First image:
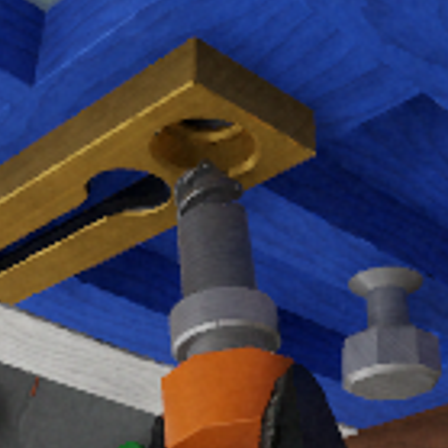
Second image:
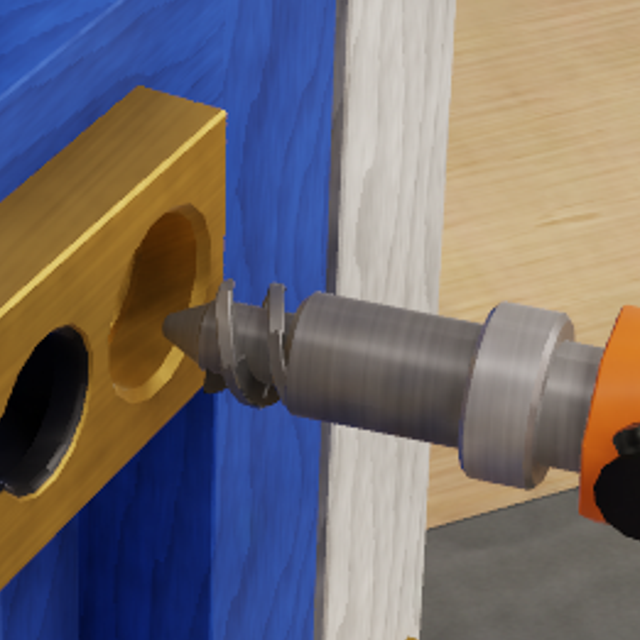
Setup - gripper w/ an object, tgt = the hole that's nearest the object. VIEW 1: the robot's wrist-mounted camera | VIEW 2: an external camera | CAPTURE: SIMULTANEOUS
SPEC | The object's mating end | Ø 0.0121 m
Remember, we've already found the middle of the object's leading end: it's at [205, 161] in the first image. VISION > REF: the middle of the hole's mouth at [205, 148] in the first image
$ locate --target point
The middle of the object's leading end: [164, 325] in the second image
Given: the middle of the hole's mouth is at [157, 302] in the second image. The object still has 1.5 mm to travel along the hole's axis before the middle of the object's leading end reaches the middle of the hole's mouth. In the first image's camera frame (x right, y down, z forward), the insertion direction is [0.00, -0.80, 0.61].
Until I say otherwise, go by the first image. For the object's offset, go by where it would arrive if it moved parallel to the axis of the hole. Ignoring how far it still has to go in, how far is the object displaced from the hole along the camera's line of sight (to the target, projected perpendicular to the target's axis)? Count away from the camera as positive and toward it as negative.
+1.9 mm

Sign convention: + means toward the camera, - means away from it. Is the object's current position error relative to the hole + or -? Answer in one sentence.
The error is -.

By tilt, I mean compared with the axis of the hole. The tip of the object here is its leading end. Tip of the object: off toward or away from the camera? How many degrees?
Away, 7°

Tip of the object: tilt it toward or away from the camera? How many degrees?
Toward, 7°
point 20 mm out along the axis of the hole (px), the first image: [201, 248]
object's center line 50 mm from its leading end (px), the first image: [235, 419]
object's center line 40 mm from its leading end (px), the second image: [572, 406]
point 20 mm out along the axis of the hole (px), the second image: [345, 359]
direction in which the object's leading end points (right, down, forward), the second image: [-0.97, -0.19, 0.14]
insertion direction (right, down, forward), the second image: [-0.92, -0.27, 0.27]
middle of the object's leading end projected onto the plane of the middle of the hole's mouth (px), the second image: [150, 321]
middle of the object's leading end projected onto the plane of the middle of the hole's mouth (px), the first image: [205, 154]
